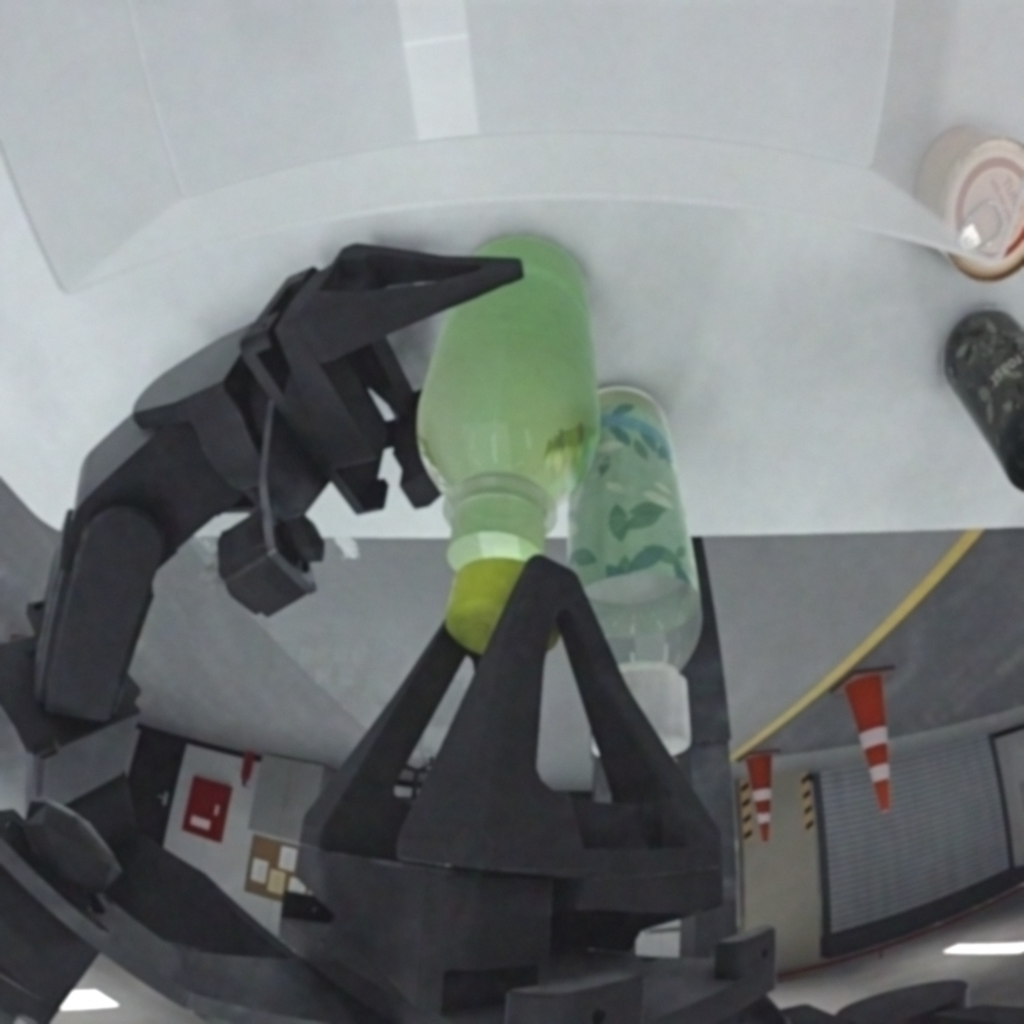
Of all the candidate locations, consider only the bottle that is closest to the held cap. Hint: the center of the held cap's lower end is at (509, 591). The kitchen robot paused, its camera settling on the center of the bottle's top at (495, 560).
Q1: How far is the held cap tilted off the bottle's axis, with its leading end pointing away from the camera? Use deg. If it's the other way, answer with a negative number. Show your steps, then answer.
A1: Leading end at (509, 591)
10 mm back along its center line: (503, 623)
If it were straight, that would be at (506, 624)
The difference has a component of 0.8 px toward the camera
At about 1.72 px/mm, that's 0.8 / 1.72 = 0.5 mm
Its rear end leans asin(0.5 / 10) = 3° that way, so its leading end points away from the camera
So: +3
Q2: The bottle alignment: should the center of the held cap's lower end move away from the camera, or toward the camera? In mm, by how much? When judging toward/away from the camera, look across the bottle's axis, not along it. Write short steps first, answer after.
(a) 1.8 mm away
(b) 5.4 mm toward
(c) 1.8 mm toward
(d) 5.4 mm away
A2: Leading end at (509, 591), bottle at (495, 560)
Gap along the axis ≈ 5.8 mm
Pushed straight on, it lands at (510, 573)
Its miss has a component of 10.9 px away from the camera
Scale that way ≈ 2.0 px/mm
Offset = 10.9 / 2.0 = 5.4 mm
So: b
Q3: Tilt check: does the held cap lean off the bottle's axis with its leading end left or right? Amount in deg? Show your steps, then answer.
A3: Leading end at (509, 591)
10 mm back along its center line: (503, 623)
If it were straight, that would be at (506, 624)
The difference has a component of 3.3 px left
At about 3.88 px/mm, that's 3.3 / 3.88 = 0.9 mm
Its rear end leans asin(0.9 / 10) = 5° that way, so its leading end points right
So: 5 deg right
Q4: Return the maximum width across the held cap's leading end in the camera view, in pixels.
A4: 112
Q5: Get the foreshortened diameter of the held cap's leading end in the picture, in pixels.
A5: 61
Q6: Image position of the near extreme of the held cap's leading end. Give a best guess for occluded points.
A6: (512, 558)
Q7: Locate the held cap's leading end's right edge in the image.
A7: (564, 599)
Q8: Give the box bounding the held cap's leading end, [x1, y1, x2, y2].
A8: [453, 556, 565, 620]
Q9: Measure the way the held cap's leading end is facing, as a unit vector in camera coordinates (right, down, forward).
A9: [0.14, -0.74, 0.66]
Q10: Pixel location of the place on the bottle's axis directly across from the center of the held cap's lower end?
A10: (493, 579)
